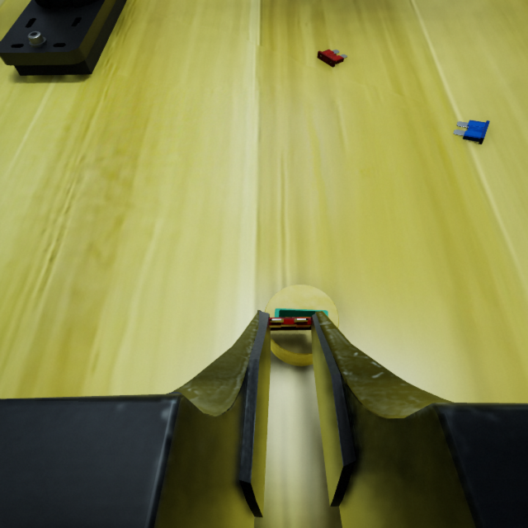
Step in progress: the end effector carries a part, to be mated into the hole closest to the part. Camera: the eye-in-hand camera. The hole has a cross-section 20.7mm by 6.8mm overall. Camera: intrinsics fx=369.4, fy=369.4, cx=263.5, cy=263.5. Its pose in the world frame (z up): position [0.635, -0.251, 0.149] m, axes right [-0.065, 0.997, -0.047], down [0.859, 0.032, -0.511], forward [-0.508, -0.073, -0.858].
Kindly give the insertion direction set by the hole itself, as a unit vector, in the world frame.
[0.00, 0.00, -1.00]
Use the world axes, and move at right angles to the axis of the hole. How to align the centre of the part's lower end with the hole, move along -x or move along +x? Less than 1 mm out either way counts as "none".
-x
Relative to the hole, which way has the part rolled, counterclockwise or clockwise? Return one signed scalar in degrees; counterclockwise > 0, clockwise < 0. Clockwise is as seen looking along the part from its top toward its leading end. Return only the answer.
4
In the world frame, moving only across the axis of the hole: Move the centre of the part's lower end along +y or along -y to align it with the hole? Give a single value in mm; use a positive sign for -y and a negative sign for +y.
-5.8
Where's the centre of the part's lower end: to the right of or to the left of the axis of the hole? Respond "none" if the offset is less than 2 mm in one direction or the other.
Left
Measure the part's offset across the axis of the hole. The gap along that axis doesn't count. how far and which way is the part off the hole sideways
5.5 mm left
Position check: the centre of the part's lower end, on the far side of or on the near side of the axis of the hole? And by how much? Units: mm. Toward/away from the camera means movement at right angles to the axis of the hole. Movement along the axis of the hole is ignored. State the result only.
Near side, 8.4 mm
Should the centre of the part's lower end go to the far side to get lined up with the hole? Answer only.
Yes
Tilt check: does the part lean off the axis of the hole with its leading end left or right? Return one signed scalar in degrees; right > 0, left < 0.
-1
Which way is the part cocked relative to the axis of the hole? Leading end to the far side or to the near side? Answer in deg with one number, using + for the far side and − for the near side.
16
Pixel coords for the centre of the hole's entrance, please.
(301, 317)
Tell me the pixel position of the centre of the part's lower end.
(288, 324)
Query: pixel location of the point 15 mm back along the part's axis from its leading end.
(288, 320)
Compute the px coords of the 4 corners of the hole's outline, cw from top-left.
(279, 309), (323, 311), (324, 325), (278, 323)
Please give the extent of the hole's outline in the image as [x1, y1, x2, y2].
[278, 309, 324, 325]
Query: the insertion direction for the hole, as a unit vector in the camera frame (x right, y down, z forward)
[0.05, 0.51, 0.86]
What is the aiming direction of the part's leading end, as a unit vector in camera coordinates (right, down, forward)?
[0.05, 0.25, 0.97]
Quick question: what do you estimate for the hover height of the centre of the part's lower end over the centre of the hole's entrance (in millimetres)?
11.7 mm
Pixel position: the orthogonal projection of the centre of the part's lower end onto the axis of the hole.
(302, 307)
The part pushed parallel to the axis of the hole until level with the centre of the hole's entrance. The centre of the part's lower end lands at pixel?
(288, 333)
